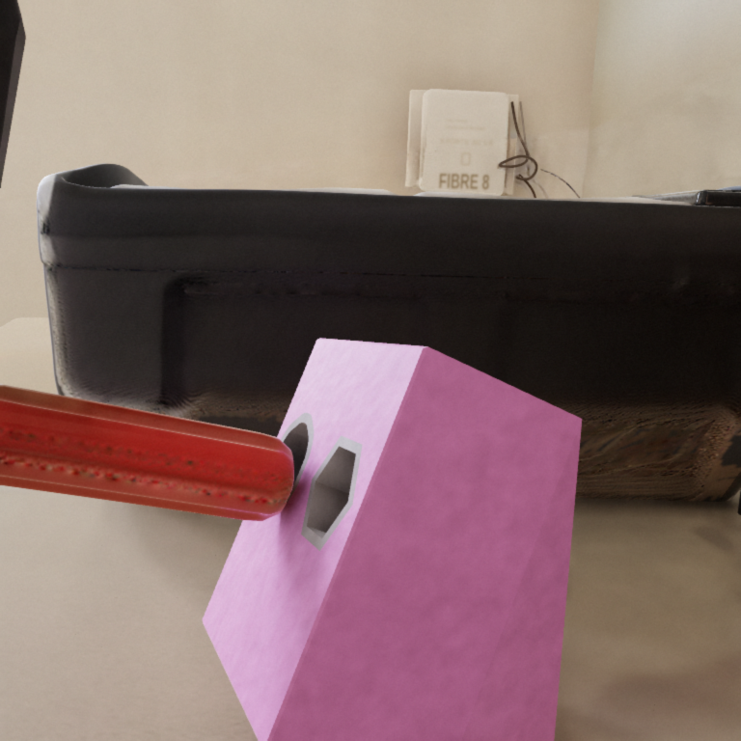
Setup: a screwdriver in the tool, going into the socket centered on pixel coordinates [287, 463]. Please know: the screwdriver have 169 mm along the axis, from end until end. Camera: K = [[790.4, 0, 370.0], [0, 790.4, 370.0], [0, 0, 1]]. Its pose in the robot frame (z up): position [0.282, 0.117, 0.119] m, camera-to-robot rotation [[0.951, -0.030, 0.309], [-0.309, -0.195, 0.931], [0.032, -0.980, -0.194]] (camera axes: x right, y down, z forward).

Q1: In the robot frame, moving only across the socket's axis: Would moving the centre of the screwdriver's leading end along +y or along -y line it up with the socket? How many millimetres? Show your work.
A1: Move toward the bottom of the picture ≈ -3.7 mm, along [-0.40, -0.22, -0.89]
Move to the far side ≈ 10.2 mm, along [-0.09, 0.98, -0.20]
y: -3.7 × -0.22 + 10.2 × 0.98 = 10.8 mm
=> +y, 10.8 mm

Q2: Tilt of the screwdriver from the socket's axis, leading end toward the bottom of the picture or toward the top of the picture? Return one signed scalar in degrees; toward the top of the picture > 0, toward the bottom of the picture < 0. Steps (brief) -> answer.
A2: Leading end at (289, 482)
30 mm back along its center line: (143, 458)
If it were straight, that would be at (152, 432)
The difference has a component of 27.8 px toward the bottom of the picture
At about 5.26 px/mm, that's 27.8 / 5.26 = 5.3 mm
Its back end leans asin(5.3 / 30) = 10° that way, so its leading end points toward the top of the picture
=> 10

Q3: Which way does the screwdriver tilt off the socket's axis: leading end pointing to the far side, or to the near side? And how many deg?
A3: 0°

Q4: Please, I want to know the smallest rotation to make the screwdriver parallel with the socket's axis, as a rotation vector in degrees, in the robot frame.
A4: [-1, 10, -2]

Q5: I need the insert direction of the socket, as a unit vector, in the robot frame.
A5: [0.91, 0.00, -0.41]

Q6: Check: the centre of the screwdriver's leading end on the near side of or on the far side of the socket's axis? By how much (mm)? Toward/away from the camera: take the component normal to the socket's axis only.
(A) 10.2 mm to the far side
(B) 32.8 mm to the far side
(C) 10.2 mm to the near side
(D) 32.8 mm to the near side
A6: C
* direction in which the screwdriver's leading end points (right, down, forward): [0.90, 0.21, 0.39]
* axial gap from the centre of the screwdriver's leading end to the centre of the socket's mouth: 1.4 mm
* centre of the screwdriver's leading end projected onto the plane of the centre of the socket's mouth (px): (295, 484)
